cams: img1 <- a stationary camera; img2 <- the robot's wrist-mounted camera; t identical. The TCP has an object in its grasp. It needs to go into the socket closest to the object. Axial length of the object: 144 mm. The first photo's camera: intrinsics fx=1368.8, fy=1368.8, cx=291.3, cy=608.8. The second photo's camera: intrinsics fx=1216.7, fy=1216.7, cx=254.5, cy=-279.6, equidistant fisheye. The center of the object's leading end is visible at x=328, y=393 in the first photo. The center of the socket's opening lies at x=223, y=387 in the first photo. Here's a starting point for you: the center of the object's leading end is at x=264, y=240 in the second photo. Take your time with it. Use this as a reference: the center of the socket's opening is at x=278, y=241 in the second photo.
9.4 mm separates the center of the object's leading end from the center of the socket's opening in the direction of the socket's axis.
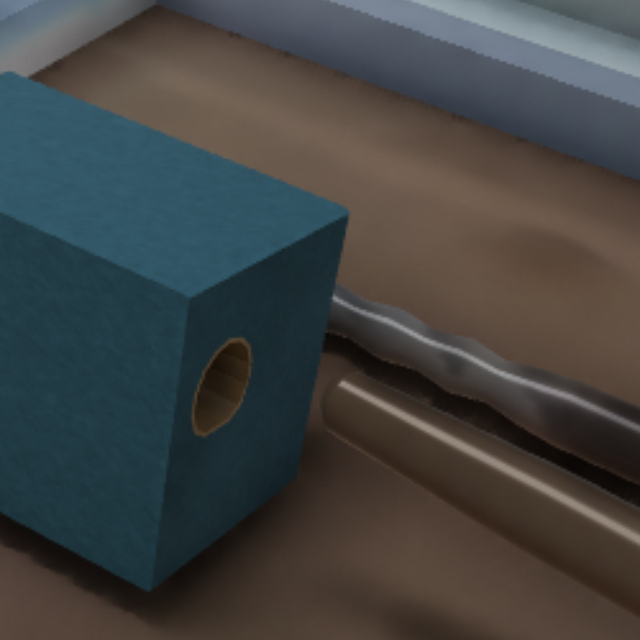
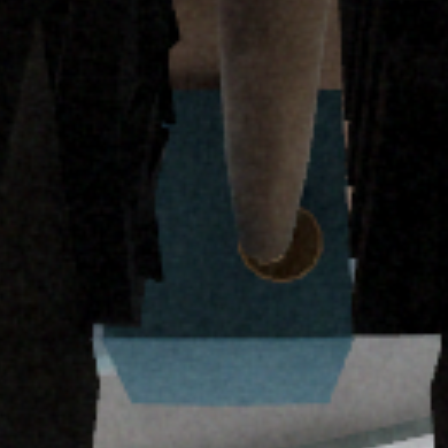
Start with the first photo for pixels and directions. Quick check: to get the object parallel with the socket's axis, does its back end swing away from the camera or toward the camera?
Toward

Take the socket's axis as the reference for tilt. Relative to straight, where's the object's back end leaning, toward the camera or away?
It's leaning away from the camera.

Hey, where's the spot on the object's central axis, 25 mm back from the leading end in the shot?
x=578, y=530

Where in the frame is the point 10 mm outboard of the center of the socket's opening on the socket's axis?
x=316, y=431

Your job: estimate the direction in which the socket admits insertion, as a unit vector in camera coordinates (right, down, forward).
[-0.84, -0.44, 0.32]

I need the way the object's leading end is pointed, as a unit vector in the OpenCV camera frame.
[-0.83, -0.50, 0.26]

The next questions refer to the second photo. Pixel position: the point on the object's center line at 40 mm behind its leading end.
x=270, y=42

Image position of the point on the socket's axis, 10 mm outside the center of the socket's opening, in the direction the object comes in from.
x=281, y=212

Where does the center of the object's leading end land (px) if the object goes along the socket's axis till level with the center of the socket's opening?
x=262, y=265

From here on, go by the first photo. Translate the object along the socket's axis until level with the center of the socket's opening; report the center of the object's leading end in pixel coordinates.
x=238, y=352

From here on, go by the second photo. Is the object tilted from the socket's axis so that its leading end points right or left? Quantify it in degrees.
Right, 0.8°

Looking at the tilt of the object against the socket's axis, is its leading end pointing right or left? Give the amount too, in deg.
Right, 0.8°
